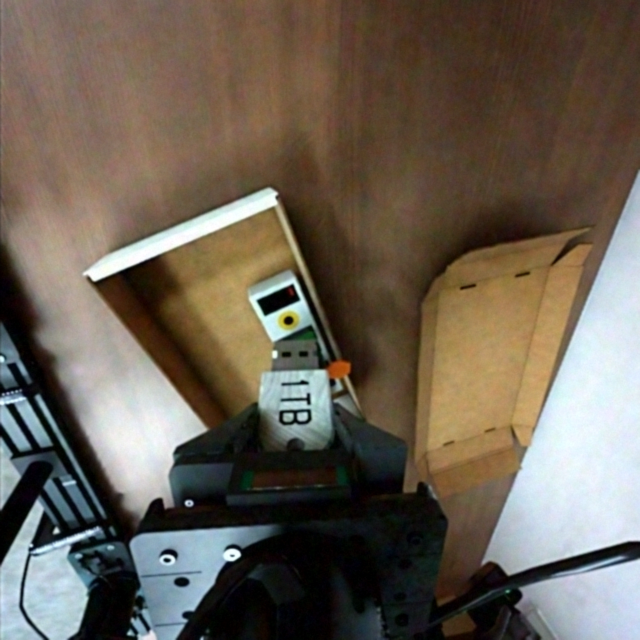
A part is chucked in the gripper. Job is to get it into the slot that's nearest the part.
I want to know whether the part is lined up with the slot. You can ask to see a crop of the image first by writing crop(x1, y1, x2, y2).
crop(200, 260, 430, 490)
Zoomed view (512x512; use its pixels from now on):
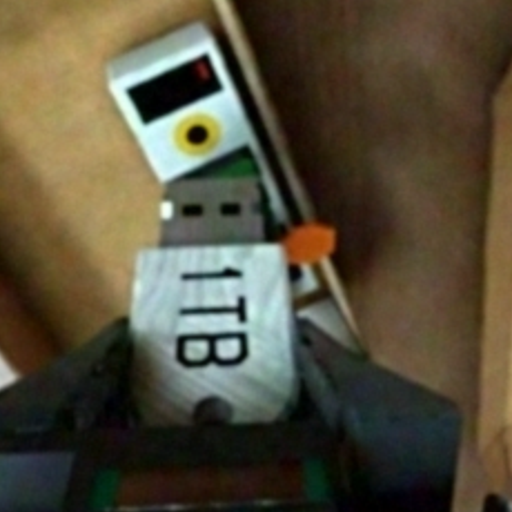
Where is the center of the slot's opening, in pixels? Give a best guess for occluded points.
(175, 89)
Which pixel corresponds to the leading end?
(211, 189)
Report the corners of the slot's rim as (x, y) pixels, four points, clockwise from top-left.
(129, 90), (205, 56), (219, 88), (146, 121)
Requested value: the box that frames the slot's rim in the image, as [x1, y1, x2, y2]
[129, 56, 219, 121]
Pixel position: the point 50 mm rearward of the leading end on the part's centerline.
(212, 295)
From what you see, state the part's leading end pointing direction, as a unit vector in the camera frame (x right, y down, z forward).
[-0.07, -0.59, 0.80]
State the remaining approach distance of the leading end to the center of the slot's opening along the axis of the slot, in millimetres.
Hard to tell at this size: roughly 76 to 112 mm. A closer look would settle it.
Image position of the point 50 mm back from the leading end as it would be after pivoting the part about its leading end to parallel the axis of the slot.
(242, 273)
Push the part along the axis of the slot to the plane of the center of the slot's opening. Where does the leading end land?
(175, 89)
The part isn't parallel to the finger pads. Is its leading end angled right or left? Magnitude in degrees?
0°
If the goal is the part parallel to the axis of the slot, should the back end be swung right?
yes
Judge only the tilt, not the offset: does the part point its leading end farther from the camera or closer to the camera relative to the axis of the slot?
closer
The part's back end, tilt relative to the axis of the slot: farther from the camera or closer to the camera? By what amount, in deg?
farther, 6°
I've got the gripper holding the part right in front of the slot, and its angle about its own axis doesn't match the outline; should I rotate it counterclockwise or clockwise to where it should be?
Rotate it 20° counterclockwise.
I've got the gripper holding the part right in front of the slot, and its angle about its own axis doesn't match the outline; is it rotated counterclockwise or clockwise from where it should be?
It's rotated 20° clockwise from where it should be.
